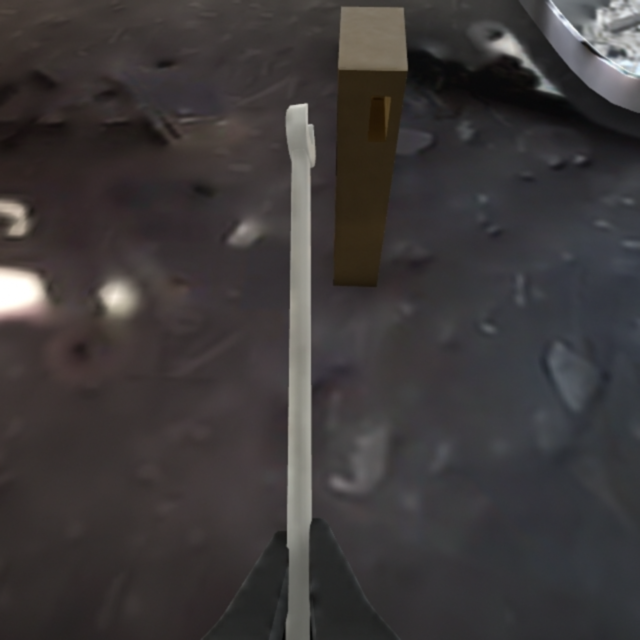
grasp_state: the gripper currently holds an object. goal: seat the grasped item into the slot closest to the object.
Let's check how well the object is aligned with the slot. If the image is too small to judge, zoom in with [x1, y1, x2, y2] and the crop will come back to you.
[140, 0, 500, 360]
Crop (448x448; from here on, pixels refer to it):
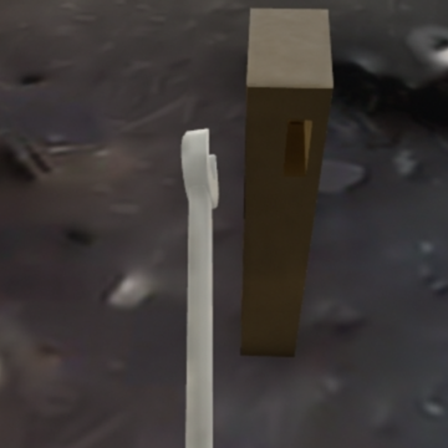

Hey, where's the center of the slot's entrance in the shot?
(297, 149)

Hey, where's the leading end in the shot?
(200, 143)

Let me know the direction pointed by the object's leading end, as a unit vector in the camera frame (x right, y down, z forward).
[-0.01, -0.93, 0.37]

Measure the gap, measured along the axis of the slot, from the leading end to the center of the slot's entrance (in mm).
14.3 mm

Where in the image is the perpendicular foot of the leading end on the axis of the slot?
(298, 189)

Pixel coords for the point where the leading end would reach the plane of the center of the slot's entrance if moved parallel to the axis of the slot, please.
(205, 103)

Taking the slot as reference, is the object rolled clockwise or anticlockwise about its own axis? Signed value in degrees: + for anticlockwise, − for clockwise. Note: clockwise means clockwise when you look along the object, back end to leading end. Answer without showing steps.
9

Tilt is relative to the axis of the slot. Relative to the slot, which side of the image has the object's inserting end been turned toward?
Left

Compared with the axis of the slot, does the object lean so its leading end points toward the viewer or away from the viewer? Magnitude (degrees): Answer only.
toward, 10°

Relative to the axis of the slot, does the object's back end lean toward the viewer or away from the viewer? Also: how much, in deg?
away, 10°

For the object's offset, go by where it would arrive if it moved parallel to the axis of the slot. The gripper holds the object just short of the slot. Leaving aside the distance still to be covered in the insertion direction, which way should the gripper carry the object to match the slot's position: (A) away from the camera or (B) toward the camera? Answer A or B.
A

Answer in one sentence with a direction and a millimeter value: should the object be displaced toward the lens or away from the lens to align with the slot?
It should be displaced 11.5 mm away from the lens.
